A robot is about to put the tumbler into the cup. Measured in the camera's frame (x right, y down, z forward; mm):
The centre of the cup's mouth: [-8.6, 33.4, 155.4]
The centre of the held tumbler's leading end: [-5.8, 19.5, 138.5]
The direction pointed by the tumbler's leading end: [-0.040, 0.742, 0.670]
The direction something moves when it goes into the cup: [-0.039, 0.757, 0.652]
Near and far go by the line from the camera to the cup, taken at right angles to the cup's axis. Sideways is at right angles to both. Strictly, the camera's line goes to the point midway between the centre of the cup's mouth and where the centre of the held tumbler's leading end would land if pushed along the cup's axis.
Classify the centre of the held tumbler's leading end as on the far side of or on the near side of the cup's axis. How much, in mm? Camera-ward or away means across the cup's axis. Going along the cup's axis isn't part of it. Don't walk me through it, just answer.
near side, 3.8 mm
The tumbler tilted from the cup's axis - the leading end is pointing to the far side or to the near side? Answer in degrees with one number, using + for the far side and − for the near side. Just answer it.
1
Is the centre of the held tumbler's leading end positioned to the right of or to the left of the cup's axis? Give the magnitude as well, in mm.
right, 1.9 mm
